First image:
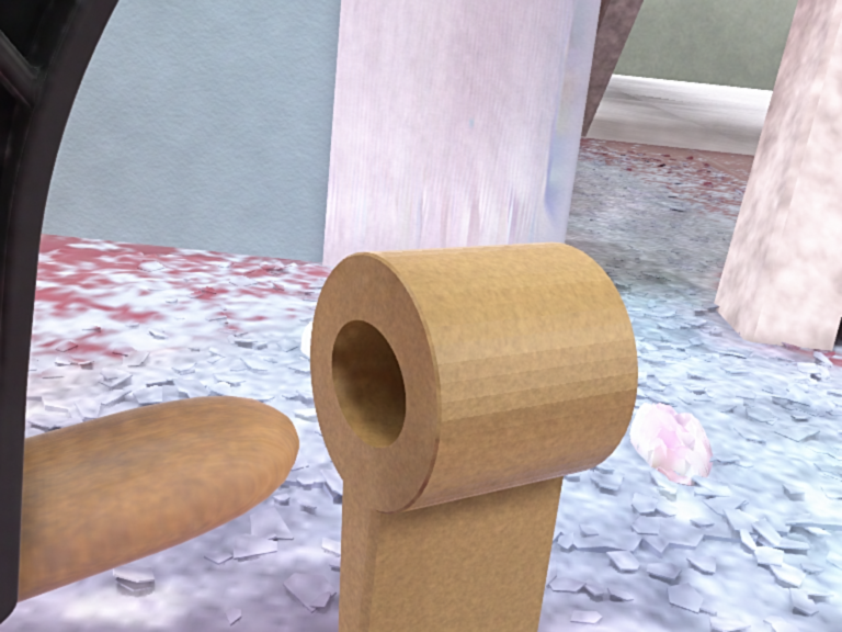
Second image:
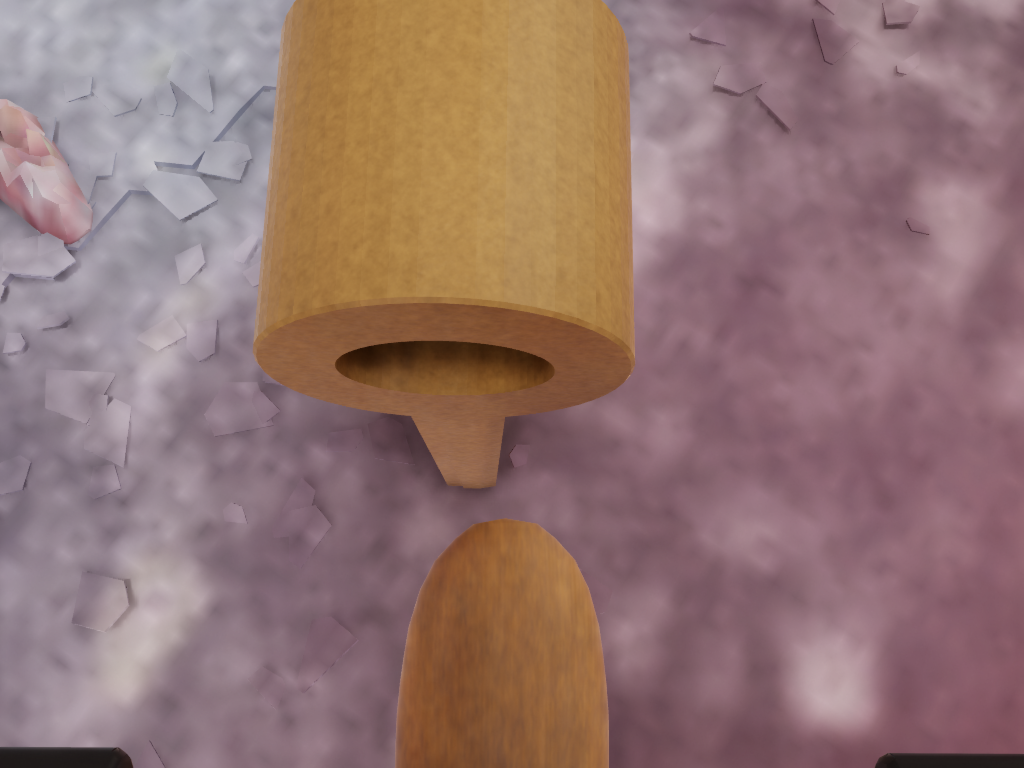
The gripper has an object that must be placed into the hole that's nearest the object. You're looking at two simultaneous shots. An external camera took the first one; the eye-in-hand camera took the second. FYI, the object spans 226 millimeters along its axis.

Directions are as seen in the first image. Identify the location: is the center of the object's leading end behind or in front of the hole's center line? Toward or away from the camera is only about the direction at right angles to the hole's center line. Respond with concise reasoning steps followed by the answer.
The first image: leading end at [292, 432], hole at [366, 383]
The second image: leading end at [506, 518], hole at [445, 370]
Let g be the gap along the axis, d the offset away from the first image's camera, and s the offset downward in the first image
s ≈ 7.3 mm
In the first image it looks 14.9 mm out along the axis: 0.88 g + 0.47 d - 0.01 s = 14.9
In the second image it looks 9.2 mm across the axis (right is positive): -0.88 d + 0.48 s = 9.2
Solving: g = 20.5 mm, d = -6.5 mm
Final answer: in front
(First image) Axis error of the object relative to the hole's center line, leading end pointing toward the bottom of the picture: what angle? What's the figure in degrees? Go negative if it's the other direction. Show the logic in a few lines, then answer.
Leading end at [292, 432]
30 mm back along its center line: [134, 482]
If it were straight, that would be at [132, 457]
The difference has a component of 24.9 px toward the bottom of the picture
At about 5.87 px/mm, that's 24.9 / 5.87 = 4.2 mm
Its rear end leans asin(4.2 / 30) = 8° that way, so its leading end points toward the top of the picture
Final answer: -8
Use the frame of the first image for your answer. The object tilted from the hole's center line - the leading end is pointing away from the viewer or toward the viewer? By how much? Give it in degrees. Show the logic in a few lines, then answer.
If it were straight, the object would be seen about 66° from end-on
It's seen about 70° from end-on
Its rear end leans 70 - 66 = 4° away from the viewer, so its leading end points toward the viewer
Final answer: 4 degrees toward
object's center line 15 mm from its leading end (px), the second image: [505, 626]
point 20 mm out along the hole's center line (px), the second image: [440, 508]
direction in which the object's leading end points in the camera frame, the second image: [0.01, -0.99, 0.14]
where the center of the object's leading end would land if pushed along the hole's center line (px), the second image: [508, 379]
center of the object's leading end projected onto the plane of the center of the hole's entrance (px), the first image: [386, 416]
